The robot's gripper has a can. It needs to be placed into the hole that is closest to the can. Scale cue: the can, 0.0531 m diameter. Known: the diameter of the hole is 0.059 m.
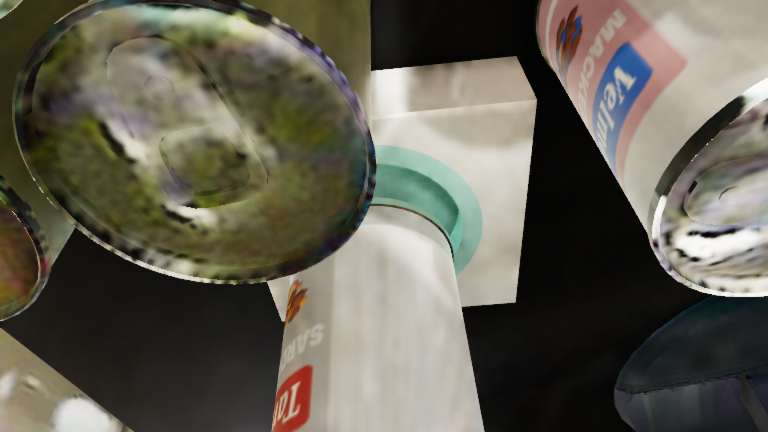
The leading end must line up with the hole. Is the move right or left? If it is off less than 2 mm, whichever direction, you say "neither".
neither
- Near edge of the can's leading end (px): (371, 197)
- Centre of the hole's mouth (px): (373, 235)
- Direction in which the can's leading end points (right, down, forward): [-0.04, -0.67, 0.74]
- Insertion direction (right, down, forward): [-0.02, -0.67, 0.74]
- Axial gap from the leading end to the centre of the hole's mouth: 5.4 mm
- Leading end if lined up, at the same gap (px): (373, 247)
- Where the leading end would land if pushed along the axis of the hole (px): (372, 247)
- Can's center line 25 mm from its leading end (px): (374, 320)
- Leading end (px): (372, 258)

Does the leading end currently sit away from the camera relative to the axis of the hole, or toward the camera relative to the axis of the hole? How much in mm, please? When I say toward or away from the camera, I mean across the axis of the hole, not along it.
Away, 5.5 mm

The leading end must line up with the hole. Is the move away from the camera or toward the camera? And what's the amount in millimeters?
Toward, 5.5 mm
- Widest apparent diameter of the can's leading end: 161 px
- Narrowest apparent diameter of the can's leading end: 111 px

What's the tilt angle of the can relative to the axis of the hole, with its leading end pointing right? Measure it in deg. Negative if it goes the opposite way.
-1
